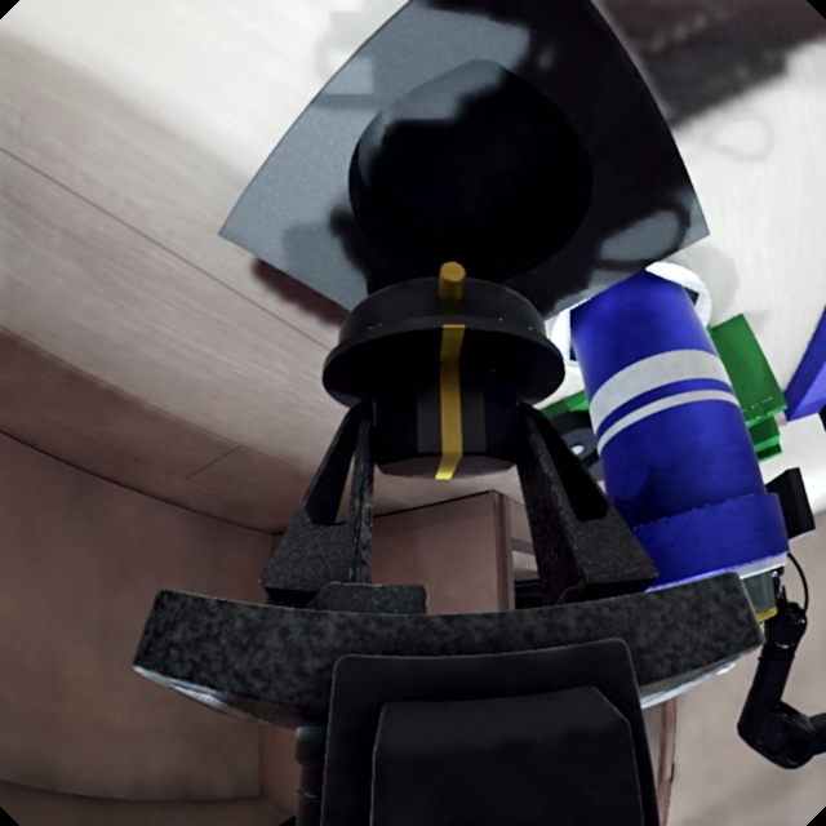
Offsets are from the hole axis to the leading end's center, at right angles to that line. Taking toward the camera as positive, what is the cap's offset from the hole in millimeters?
-37.1 mm
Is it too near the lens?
No
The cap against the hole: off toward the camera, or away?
away
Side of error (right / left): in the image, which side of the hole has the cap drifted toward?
Left
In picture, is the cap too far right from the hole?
No
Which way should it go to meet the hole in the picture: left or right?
Right
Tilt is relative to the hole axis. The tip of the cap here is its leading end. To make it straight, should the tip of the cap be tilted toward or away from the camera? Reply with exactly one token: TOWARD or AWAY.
AWAY
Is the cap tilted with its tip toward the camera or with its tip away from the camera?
It's tilted 12° with its tip toward the camera.
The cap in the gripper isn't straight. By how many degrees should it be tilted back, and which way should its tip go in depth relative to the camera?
12°, tip away from the camera
